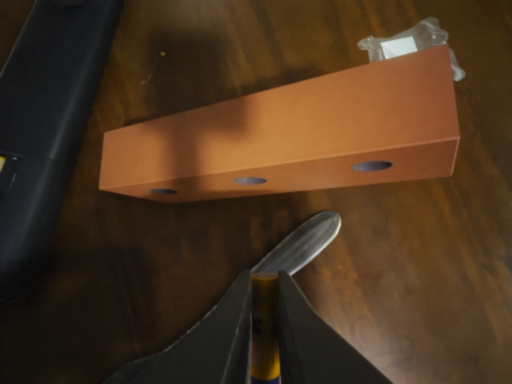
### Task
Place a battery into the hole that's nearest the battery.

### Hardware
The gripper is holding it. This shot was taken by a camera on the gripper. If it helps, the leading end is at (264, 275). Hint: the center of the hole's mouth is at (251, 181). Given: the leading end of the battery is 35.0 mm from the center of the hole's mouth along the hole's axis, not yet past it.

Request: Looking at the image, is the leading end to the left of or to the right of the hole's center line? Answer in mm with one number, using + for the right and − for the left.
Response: 5
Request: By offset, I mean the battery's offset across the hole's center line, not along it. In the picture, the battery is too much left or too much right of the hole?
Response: Too much right
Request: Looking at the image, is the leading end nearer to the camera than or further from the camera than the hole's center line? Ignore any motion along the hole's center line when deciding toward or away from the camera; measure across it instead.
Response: nearer
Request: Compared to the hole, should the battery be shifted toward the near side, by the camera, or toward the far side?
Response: Toward the far side, 6 mm.
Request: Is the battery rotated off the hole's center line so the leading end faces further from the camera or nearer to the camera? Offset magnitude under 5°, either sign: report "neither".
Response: nearer
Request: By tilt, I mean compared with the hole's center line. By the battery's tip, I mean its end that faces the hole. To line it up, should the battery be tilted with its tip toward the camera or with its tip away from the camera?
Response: Tilt it 10° with its tip away from the camera.
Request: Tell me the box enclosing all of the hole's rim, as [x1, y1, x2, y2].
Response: [235, 177, 266, 184]
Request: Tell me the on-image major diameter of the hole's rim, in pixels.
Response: 31
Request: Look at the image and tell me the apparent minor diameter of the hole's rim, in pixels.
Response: 7
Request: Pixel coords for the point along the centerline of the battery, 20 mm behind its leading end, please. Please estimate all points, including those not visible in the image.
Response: (264, 333)
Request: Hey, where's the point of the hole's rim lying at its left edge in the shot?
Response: (235, 181)
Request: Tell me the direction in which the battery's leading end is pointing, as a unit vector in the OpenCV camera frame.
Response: [0.00, -1.00, 0.02]
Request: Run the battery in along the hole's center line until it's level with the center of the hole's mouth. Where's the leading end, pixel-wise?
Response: (264, 177)
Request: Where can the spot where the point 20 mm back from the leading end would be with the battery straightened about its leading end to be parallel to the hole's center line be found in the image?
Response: (264, 336)
